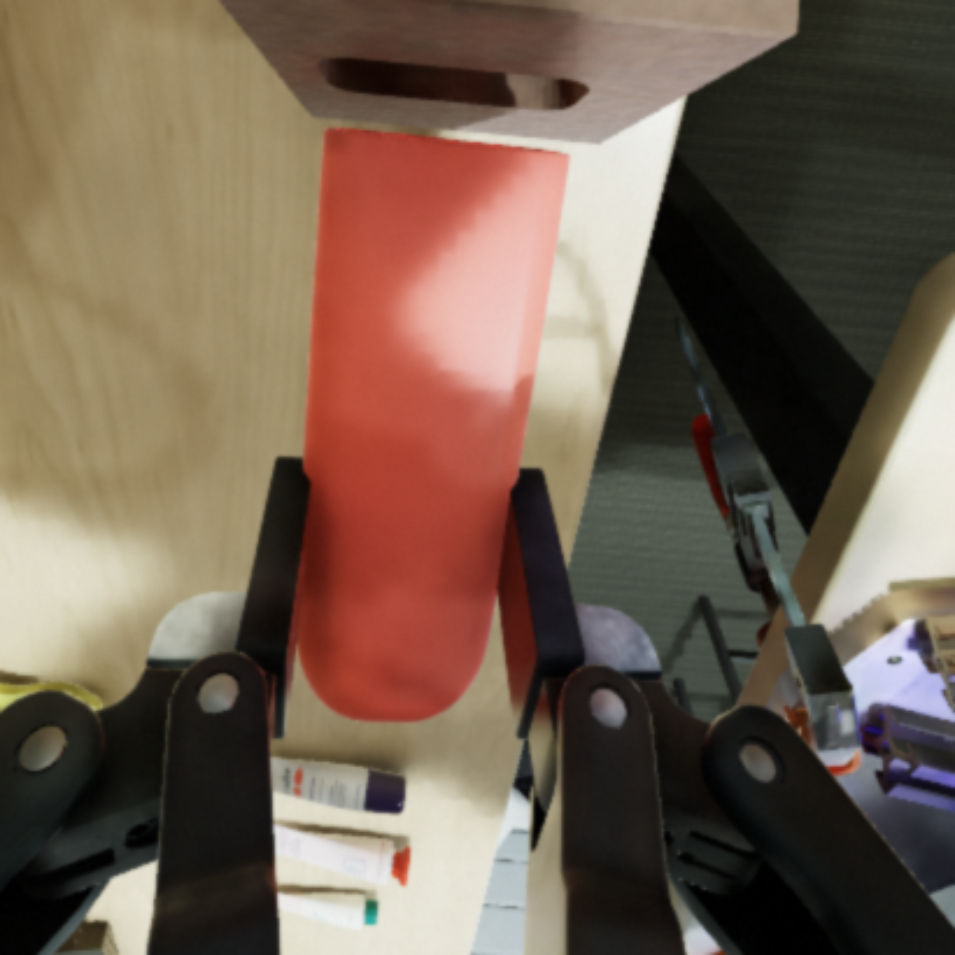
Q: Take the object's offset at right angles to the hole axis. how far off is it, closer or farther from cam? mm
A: closer, 5.0 mm
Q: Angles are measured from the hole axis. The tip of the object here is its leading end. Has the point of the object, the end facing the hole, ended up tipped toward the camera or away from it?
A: Toward the camera
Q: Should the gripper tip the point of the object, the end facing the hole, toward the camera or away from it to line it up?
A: Away from it
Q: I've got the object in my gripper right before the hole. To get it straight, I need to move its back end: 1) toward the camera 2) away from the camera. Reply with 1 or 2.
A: 1
